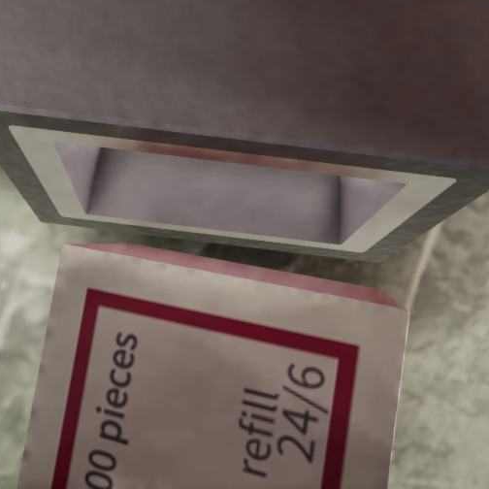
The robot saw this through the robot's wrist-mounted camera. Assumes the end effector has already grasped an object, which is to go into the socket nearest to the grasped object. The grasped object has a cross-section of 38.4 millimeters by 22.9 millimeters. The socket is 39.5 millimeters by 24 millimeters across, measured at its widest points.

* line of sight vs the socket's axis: 69 degrees
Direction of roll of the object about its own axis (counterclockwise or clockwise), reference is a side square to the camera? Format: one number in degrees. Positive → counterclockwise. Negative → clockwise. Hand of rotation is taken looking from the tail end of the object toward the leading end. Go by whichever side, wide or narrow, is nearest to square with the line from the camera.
9
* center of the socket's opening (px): [220, 201]
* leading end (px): [237, 268]
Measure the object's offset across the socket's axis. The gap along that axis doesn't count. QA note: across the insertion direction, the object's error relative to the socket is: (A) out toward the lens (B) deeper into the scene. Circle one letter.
B
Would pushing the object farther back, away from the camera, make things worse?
Yes
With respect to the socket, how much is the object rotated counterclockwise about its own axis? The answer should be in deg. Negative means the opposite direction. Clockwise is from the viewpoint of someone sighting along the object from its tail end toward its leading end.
14
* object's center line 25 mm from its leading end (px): [206, 468]
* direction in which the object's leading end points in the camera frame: [0.16, -0.98, 0.08]
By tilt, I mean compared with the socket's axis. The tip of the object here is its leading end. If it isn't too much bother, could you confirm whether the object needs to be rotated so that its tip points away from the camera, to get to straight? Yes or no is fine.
Yes
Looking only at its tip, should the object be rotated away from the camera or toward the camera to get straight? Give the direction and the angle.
Away from the camera, 19°
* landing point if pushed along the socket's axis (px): [242, 208]
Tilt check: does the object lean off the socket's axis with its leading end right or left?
right
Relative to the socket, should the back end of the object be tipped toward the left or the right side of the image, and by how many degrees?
Toward the right side, 4 degrees
